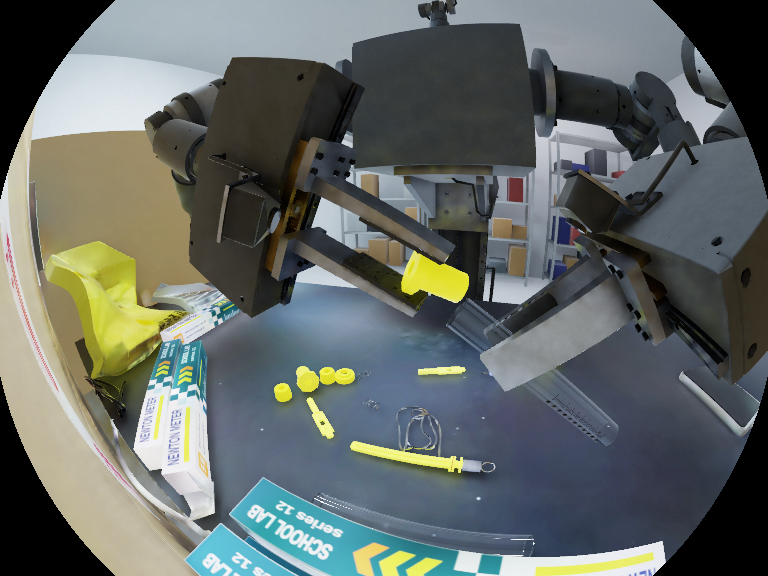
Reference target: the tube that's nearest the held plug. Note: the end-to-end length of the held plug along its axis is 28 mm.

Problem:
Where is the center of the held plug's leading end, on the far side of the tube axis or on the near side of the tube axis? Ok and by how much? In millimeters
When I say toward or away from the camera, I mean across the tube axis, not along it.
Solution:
Unclear from this view: somewhere between 14.0 mm to the near side and 3.0 mm to the far side. I'd look again from closer, or from another side.

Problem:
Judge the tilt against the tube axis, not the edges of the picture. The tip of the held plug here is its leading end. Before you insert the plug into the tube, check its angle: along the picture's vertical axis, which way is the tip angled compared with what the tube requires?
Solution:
Up

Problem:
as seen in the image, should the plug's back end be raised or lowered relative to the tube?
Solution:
it should be raised.

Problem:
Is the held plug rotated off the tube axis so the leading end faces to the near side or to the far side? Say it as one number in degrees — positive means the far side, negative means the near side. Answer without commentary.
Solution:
+19

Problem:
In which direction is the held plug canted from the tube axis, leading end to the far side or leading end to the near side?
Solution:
far side
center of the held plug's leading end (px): [460, 288]
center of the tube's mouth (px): [456, 311]
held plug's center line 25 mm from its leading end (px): [417, 270]
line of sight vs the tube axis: 83°
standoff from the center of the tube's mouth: 6.0 mm
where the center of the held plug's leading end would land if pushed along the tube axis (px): [470, 295]
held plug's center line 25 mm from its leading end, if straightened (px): [422, 259]
